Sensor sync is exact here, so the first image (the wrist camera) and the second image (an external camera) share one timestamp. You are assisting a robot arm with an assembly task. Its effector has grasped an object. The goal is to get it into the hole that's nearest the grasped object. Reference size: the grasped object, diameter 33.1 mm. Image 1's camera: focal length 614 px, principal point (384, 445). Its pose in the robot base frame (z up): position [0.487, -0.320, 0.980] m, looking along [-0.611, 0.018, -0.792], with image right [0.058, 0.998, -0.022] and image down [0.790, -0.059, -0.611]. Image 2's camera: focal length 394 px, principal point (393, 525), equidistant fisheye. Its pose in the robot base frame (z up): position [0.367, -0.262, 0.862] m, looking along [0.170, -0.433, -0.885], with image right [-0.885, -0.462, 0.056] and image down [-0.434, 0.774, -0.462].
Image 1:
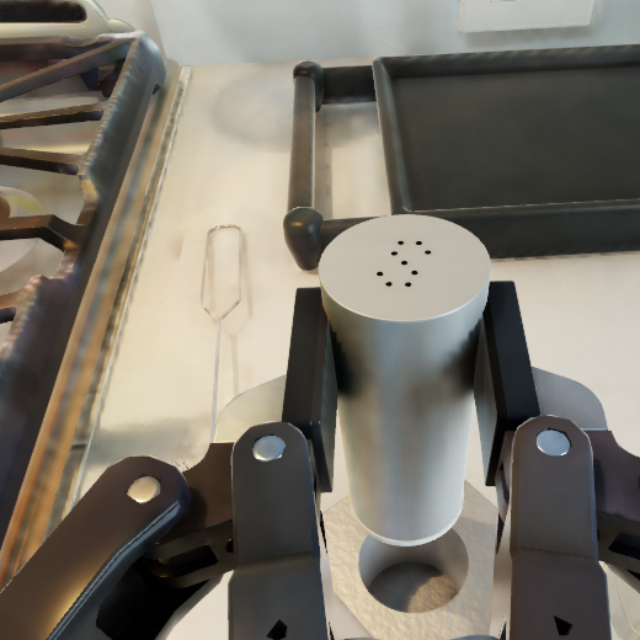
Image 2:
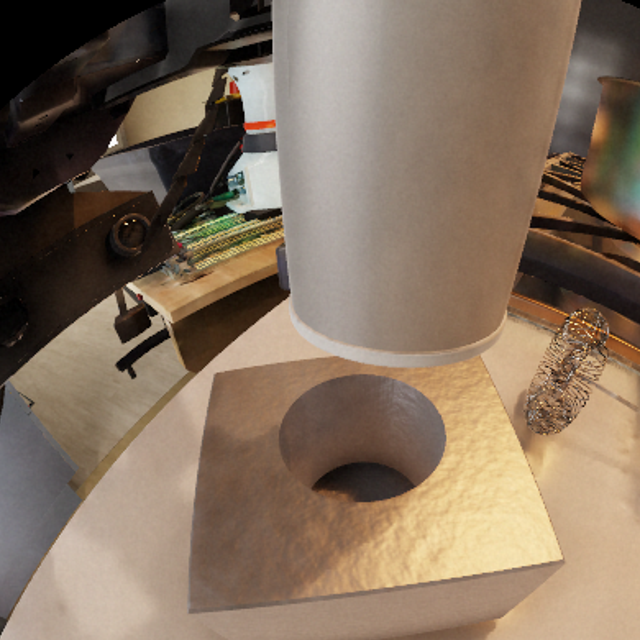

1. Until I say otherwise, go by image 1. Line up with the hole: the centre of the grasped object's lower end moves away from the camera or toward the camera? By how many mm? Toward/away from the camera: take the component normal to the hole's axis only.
toward, 4.9 mm

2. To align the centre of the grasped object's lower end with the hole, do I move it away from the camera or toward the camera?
toward
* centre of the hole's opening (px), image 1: (413, 560)
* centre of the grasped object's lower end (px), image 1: (406, 495)
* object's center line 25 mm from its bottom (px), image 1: (405, 443)
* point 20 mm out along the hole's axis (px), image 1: (414, 529)
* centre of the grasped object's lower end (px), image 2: (398, 303)
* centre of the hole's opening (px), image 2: (362, 429)
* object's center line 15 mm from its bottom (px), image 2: (405, 214)
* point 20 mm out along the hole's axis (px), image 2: (361, 354)
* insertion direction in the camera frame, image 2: [-0.06, 0.46, 0.89]
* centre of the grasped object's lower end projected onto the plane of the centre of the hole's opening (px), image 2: (388, 431)
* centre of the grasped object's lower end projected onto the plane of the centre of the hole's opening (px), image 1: (405, 546)
